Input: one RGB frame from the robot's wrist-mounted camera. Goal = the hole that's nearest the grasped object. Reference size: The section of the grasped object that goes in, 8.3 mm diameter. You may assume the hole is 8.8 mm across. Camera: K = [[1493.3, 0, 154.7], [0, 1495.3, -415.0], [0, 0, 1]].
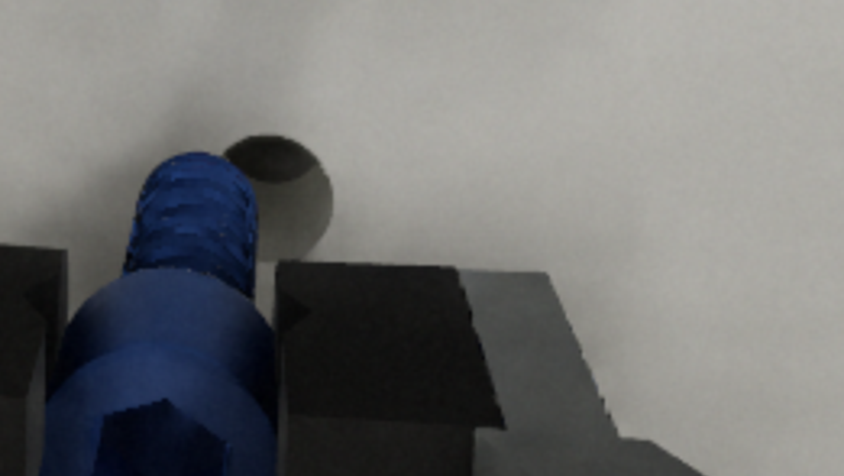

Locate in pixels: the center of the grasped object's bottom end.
(198, 206)
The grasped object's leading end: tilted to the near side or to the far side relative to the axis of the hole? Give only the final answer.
Near side
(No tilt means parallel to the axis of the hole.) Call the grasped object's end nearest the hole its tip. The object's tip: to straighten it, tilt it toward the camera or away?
Away, by 3°.
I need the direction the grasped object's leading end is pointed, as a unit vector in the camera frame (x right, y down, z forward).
[0.10, -0.04, 0.99]
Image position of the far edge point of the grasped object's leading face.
(191, 264)
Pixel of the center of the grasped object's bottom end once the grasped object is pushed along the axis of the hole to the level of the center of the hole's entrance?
(202, 180)
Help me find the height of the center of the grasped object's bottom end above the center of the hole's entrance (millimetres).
4.4
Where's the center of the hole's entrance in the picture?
(268, 199)
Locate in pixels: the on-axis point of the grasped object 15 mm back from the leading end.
(179, 323)
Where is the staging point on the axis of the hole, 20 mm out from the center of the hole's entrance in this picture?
(261, 340)
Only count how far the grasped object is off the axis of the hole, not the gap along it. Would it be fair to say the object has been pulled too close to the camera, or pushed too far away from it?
pulled
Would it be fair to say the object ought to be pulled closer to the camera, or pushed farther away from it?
pushed
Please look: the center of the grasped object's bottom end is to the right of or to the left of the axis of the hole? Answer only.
Left
